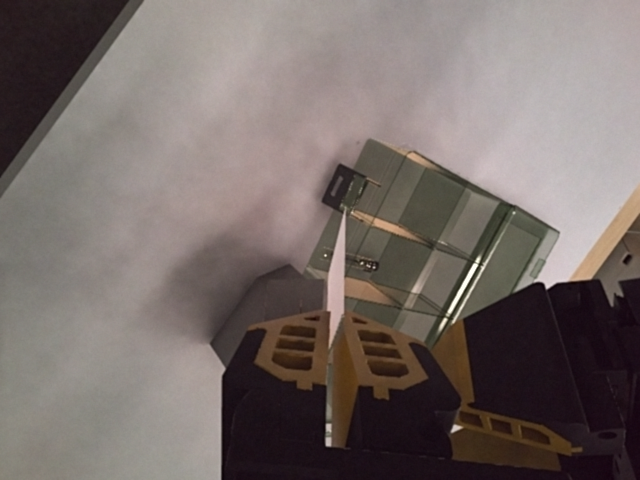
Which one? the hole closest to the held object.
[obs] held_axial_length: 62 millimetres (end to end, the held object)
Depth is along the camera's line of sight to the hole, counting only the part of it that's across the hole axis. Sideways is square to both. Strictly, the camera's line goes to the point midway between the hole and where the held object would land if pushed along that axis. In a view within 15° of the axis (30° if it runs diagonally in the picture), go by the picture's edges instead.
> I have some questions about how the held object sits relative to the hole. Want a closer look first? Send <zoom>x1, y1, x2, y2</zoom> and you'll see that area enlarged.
<zoom>210, 220, 430, 440</zoom>
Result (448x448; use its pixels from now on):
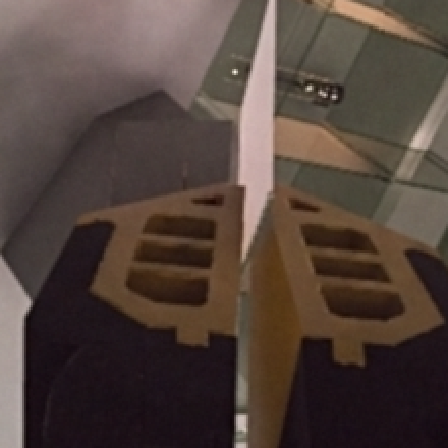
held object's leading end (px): (239, 197)
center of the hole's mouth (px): (185, 238)
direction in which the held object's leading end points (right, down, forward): [-0.08, 0.45, 0.89]
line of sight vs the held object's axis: 19 deg
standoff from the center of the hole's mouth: 30.4 mm
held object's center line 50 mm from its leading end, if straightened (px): (205, 92)
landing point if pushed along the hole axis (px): (254, 243)
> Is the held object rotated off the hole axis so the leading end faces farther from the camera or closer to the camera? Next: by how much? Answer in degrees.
farther, 7 deg
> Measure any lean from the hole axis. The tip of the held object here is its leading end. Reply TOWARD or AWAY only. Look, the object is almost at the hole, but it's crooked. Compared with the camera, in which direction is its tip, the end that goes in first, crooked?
AWAY
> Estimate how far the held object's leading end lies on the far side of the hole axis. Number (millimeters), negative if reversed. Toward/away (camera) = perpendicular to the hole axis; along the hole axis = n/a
-8.1
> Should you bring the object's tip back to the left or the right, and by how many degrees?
The right, 10°
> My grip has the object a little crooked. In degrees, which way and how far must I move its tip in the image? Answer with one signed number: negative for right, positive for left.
-10°
